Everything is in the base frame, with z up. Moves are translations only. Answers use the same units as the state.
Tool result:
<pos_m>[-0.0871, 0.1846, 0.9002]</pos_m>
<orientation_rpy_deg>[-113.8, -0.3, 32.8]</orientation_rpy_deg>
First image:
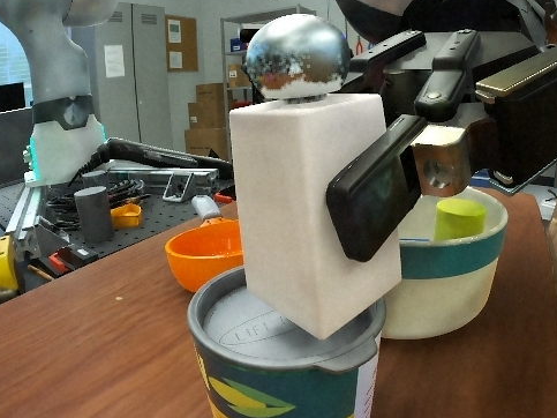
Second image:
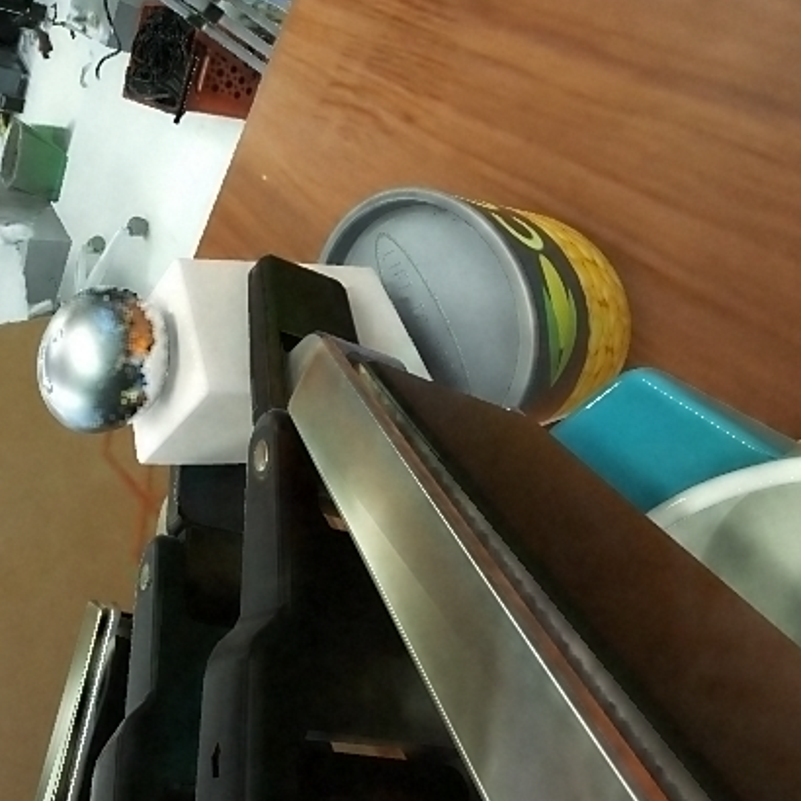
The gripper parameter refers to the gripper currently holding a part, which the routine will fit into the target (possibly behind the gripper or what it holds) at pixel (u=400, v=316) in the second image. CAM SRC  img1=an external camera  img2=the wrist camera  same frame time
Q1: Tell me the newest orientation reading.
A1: [-113.8, -0.3, 32.8]
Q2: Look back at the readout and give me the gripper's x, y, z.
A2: [-0.0871, 0.1846, 0.9002]
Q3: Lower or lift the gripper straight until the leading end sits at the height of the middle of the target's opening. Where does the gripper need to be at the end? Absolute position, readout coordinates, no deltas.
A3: [-0.0871, 0.1846, 0.8922]
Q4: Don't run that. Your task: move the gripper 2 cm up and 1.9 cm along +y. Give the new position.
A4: [-0.0871, 0.2036, 0.9202]
